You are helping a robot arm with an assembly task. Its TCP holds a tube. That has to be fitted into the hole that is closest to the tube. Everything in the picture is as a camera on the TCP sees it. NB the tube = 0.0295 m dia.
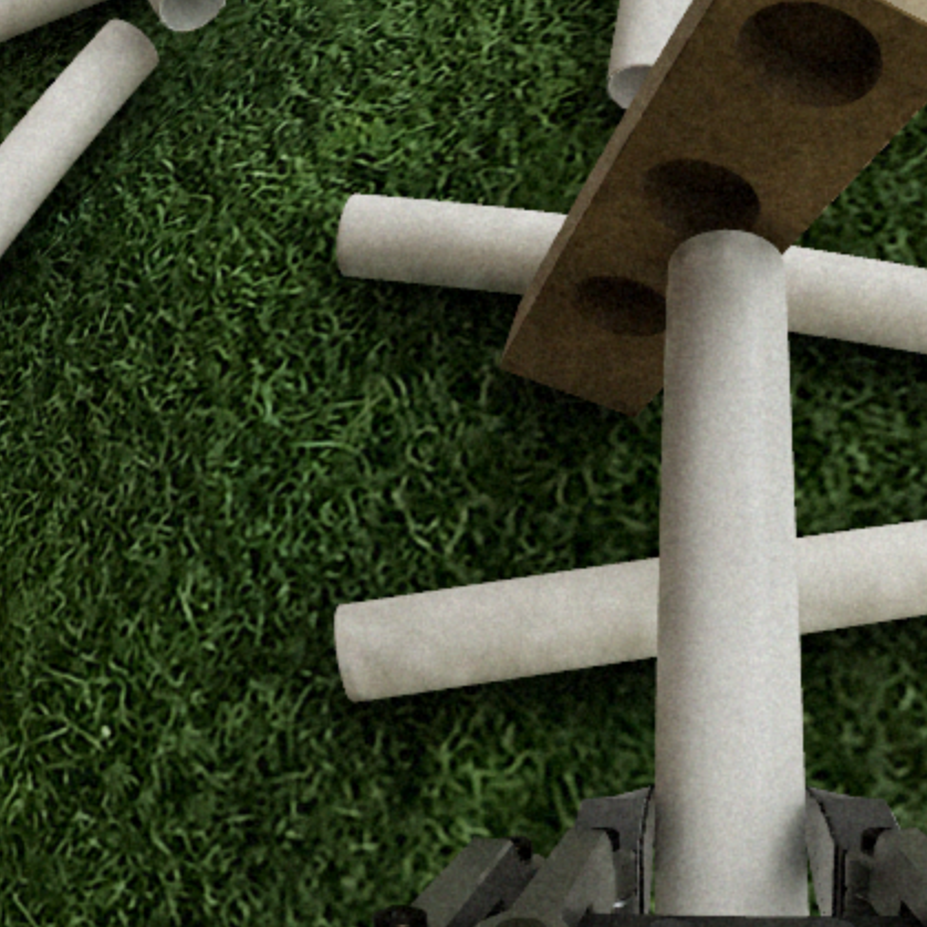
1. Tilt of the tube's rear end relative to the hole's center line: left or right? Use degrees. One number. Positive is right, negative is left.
+10

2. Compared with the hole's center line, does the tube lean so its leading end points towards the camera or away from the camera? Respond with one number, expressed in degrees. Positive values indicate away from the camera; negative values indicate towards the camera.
+8

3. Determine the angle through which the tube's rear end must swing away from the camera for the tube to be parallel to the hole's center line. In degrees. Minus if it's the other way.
+8

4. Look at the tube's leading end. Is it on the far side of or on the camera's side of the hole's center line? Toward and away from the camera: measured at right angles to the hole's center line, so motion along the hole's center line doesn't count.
far side

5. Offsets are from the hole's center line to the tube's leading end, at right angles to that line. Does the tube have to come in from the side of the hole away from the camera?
Yes

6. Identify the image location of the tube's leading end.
[726, 268]

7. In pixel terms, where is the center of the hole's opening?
[698, 200]

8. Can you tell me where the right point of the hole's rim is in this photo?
[759, 215]

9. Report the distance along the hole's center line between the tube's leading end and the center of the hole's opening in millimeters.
5.9 mm

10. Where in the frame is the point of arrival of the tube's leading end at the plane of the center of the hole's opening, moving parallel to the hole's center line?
[731, 250]

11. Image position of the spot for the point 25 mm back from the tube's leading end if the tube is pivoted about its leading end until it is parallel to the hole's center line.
[706, 350]
